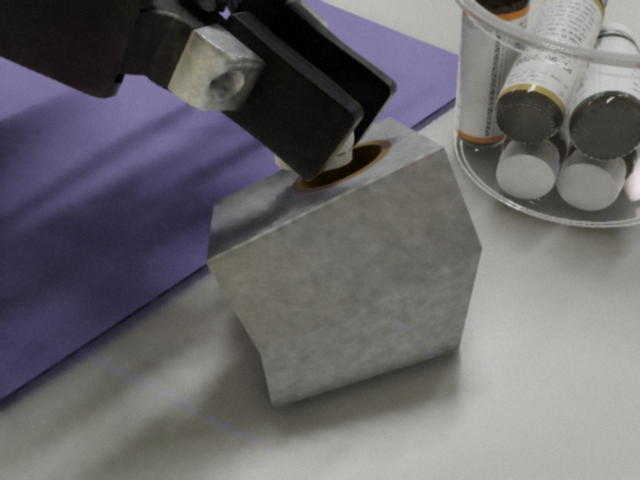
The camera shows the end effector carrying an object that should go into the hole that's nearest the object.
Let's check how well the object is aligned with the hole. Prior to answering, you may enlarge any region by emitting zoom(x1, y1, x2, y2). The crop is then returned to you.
zoom(180, 20, 410, 250)
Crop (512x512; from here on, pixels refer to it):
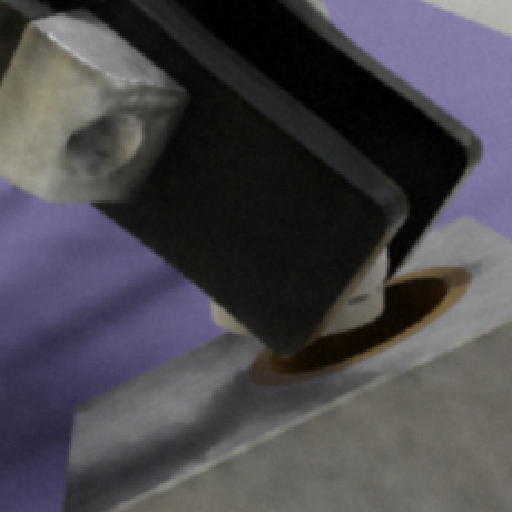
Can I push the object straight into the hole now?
No. Swing the object's back end 21° left and 4° farther from the camera, pivoting on its leading end. Shift the object 0.0060 m right and 0.0032 m farther from the camera. Then push it straight in.
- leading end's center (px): (297, 311)
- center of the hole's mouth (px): (357, 324)
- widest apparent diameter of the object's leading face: 171 px
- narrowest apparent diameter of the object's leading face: 50 px
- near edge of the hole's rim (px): (371, 349)
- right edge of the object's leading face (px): (382, 304)
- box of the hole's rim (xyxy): [269, 277, 449, 374]
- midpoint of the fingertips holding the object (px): (397, 247)
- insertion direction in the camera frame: [0.42, 0.83, 0.36]
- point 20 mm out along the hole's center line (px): (289, 175)
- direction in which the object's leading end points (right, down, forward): [0.05, 0.91, 0.42]
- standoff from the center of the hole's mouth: 0.0055 m
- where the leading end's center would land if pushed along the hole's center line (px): (316, 351)
